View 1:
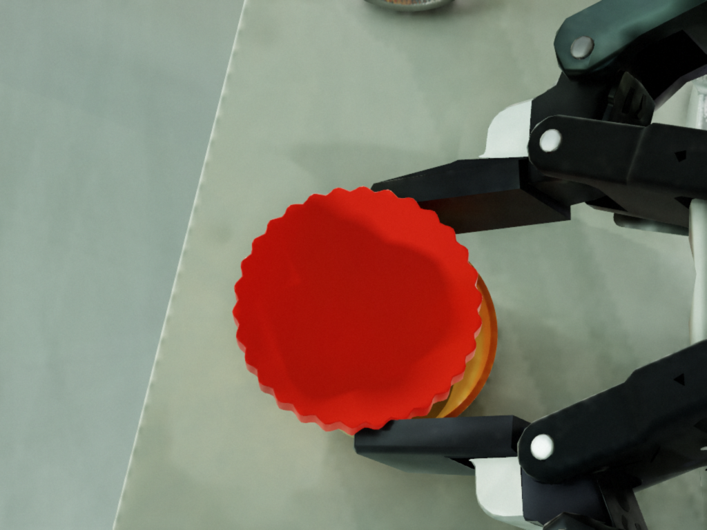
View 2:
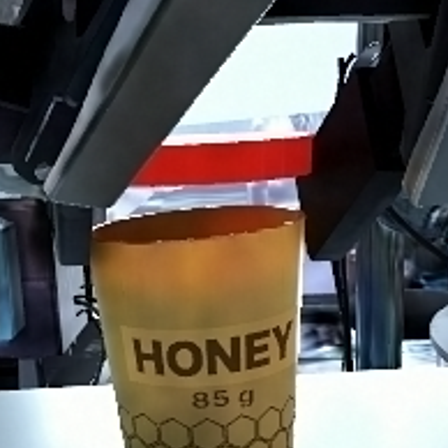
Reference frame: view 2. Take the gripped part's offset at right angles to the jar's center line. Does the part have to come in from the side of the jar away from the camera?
Yes

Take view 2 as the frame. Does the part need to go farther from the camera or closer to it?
Closer to the camera, by 7.1 mm.

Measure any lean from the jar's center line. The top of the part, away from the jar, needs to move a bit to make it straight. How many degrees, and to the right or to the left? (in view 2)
3° to the left

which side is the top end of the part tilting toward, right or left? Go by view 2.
right
